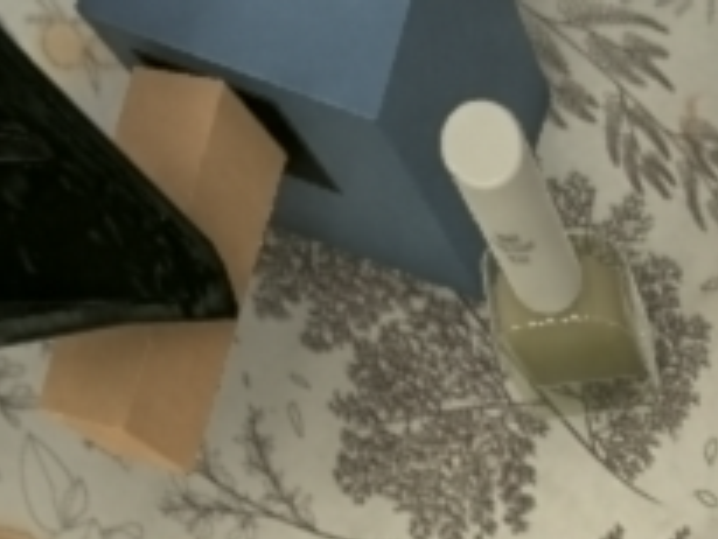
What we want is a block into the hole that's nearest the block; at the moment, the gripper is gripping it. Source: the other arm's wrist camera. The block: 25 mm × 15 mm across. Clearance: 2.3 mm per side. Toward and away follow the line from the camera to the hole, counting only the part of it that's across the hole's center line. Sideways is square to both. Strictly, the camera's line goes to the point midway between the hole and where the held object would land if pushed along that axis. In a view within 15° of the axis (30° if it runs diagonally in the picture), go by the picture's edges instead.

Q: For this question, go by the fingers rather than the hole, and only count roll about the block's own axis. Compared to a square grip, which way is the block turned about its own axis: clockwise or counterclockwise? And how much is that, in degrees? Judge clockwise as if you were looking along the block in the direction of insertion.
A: 1 degree counterclockwise
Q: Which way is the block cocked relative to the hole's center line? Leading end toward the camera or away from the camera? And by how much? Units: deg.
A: 1 degree away
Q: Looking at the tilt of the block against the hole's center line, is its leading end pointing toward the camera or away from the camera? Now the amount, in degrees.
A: 1 degree away
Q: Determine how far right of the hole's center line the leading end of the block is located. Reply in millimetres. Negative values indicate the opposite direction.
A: -5
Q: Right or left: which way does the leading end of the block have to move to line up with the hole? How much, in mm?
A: 5 mm right
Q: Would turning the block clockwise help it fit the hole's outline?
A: Yes.
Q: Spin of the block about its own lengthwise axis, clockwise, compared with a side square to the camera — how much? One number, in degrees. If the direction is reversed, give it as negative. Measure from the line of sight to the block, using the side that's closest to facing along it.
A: 32
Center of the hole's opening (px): [242, 126]
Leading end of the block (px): [212, 111]
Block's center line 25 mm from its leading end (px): [180, 223]
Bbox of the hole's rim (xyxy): [139, 54, 335, 189]
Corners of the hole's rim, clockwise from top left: [139, 54], [272, 102], [335, 189], [216, 146]
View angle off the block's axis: 65 degrees
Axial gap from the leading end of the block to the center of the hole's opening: 2 mm
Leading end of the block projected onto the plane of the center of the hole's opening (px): [215, 102]
